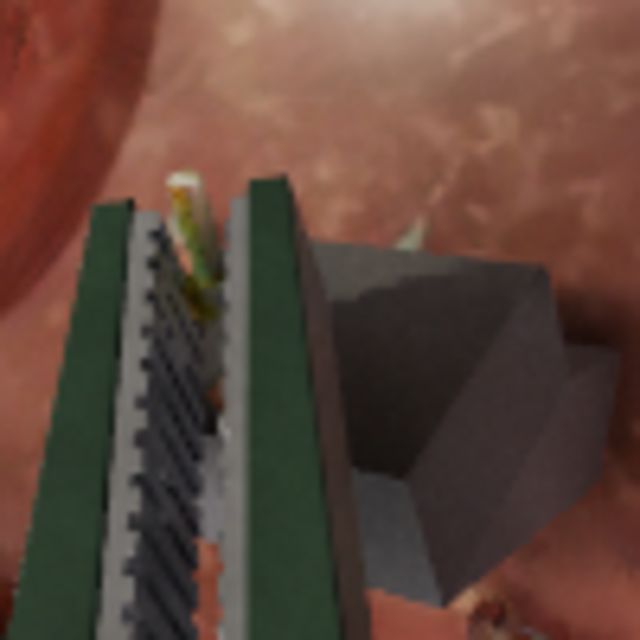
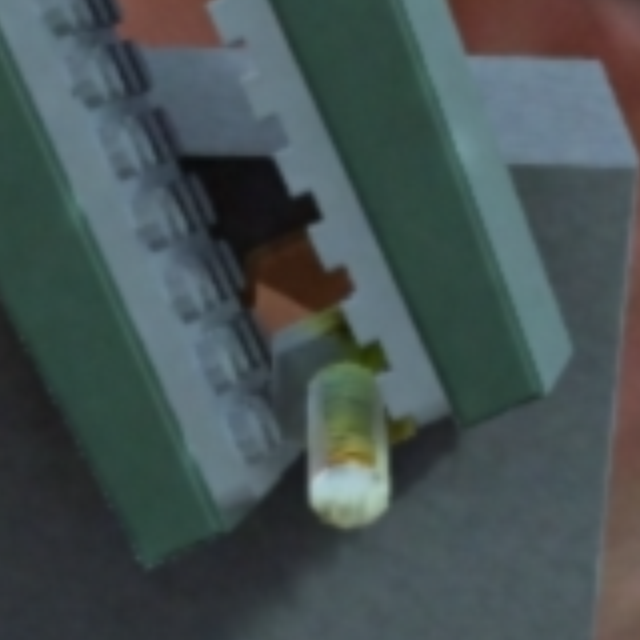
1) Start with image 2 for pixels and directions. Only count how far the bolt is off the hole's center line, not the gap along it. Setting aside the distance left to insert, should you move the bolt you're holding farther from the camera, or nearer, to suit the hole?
Farther
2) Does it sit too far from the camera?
No.
